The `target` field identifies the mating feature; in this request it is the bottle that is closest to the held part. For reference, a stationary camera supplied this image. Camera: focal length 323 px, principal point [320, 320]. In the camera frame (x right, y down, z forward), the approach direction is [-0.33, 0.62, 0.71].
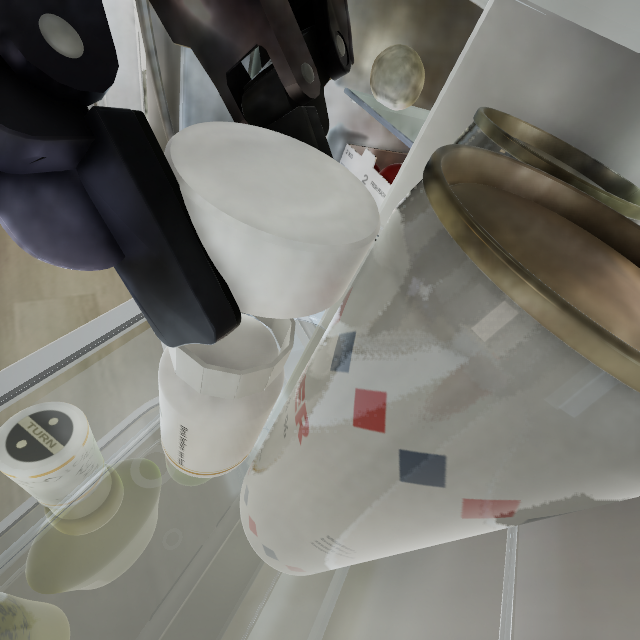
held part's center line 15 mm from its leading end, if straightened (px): [278, 191]
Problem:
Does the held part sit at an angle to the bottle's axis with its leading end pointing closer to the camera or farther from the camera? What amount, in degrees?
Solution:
0°
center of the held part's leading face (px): [263, 248]
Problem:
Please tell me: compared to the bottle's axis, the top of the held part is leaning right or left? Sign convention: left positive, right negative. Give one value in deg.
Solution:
-1
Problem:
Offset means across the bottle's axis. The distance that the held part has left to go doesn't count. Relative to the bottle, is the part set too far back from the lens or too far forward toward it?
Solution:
Too far forward toward the lens, 1.5 mm.
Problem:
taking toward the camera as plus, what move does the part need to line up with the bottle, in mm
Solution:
-1.5 mm
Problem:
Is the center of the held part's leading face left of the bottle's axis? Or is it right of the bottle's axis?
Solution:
right
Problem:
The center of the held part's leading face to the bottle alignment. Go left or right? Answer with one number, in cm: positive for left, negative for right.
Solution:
+0.22
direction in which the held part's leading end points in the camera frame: [-0.35, 0.62, 0.70]
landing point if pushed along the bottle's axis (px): [242, 325]
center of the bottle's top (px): [236, 320]
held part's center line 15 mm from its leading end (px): [280, 191]
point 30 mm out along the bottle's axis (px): [255, 243]
